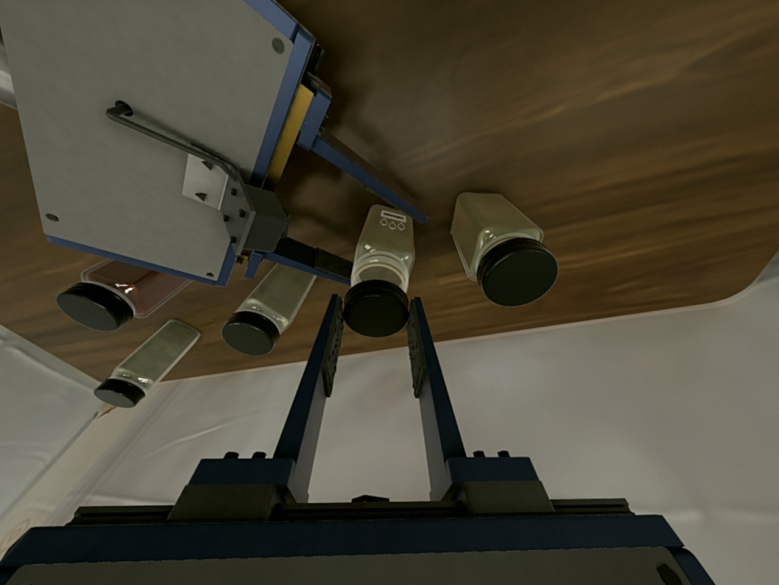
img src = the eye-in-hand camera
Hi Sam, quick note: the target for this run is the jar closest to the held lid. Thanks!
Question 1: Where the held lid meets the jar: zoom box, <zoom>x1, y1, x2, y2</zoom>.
<zoom>320, 230, 430, 340</zoom>
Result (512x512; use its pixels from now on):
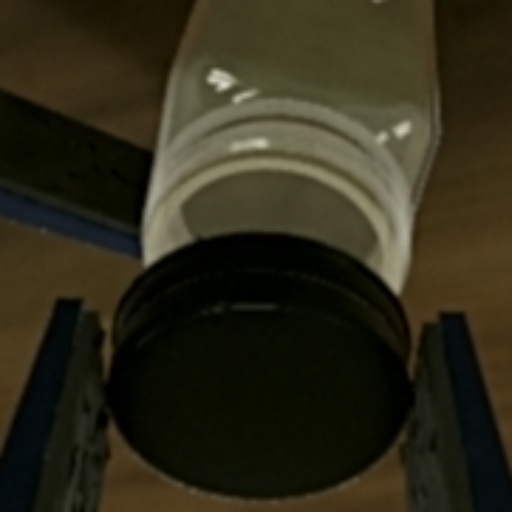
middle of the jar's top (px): x=272, y=269
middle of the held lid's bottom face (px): x=262, y=344
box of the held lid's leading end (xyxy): [112, 228, 411, 440]
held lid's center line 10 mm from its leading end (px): x=259, y=397
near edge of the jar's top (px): x=289, y=157
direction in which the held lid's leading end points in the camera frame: [0.00, -0.67, 0.74]
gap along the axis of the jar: 5 mm
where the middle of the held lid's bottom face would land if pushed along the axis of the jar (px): x=265, y=320
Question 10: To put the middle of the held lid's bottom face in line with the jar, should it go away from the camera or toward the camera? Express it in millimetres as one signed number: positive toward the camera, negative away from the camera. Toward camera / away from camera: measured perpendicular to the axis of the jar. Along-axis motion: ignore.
9
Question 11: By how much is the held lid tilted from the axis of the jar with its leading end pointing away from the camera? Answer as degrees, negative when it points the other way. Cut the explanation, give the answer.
-4.7
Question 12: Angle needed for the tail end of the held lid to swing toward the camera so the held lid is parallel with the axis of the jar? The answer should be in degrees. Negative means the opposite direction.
4.7
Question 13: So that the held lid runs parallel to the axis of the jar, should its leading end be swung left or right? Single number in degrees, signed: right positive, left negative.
4.2
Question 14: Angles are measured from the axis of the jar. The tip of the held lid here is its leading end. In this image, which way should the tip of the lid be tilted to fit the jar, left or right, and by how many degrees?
Right, 4.2 degrees
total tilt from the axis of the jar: 6.3°
